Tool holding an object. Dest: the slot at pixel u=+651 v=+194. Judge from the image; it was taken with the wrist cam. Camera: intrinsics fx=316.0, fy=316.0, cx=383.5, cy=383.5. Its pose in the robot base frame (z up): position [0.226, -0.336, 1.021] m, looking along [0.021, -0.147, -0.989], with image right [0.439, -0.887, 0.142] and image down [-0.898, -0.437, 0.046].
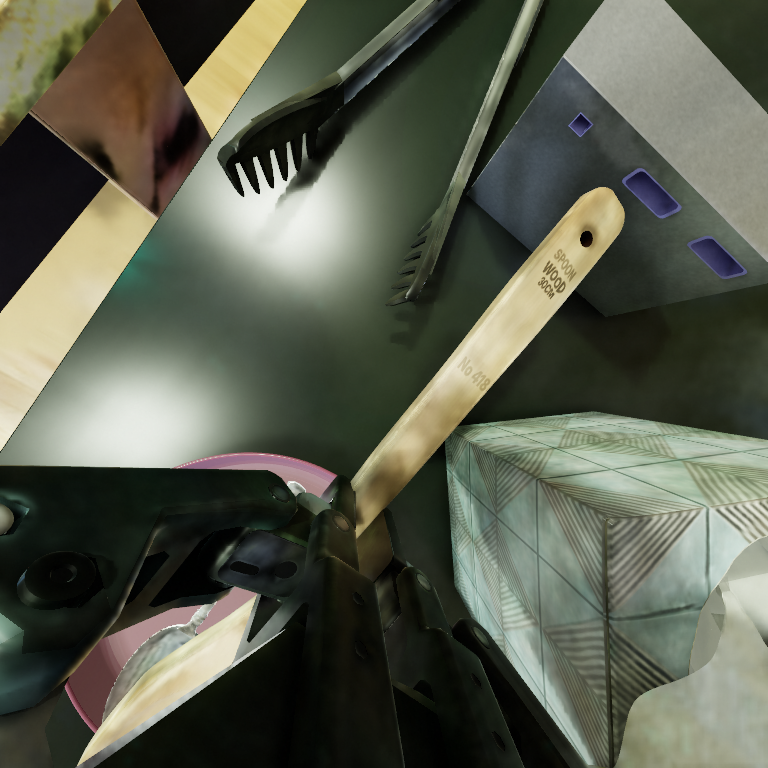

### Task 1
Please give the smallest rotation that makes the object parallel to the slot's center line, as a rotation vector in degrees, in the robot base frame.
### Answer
[0, 1, 3]

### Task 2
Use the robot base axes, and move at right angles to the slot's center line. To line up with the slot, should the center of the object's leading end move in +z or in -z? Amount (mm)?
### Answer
6 mm -z

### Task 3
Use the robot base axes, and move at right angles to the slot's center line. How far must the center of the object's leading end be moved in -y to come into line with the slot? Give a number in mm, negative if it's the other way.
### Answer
15

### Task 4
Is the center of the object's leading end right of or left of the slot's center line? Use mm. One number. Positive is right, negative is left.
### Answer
-11

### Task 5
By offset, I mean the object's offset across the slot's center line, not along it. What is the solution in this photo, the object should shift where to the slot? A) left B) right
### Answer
B

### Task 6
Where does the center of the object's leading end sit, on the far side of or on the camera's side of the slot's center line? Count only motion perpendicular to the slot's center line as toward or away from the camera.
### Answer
camera's side

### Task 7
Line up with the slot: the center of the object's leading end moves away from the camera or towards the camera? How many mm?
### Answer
12 mm away

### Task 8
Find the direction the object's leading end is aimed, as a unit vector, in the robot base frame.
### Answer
[0.97, -0.24, 0.02]

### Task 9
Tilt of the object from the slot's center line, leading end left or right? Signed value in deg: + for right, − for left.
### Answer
3

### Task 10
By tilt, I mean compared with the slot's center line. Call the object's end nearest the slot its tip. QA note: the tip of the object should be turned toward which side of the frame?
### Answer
Left

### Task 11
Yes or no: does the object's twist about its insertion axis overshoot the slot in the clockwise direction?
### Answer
Yes

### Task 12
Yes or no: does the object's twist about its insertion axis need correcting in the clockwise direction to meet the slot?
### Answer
No

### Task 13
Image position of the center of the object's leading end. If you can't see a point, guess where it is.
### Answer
[611, 201]

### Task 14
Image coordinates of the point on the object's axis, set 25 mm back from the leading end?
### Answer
[573, 248]

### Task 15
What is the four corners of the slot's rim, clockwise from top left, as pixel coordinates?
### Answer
[623, 182], [642, 169], [680, 206], [659, 217]

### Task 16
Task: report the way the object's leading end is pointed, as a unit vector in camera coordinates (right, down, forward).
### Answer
[0.64, -0.77, 0.04]

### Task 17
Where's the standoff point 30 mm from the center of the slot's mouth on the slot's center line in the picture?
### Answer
[612, 248]

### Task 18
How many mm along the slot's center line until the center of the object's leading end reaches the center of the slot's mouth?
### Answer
21 mm

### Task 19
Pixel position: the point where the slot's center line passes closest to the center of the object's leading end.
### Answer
[623, 232]

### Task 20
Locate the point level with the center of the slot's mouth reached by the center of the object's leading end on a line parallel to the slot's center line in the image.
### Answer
[640, 160]

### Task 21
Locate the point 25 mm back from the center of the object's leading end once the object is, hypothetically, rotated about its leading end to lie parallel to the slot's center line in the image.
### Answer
[576, 250]
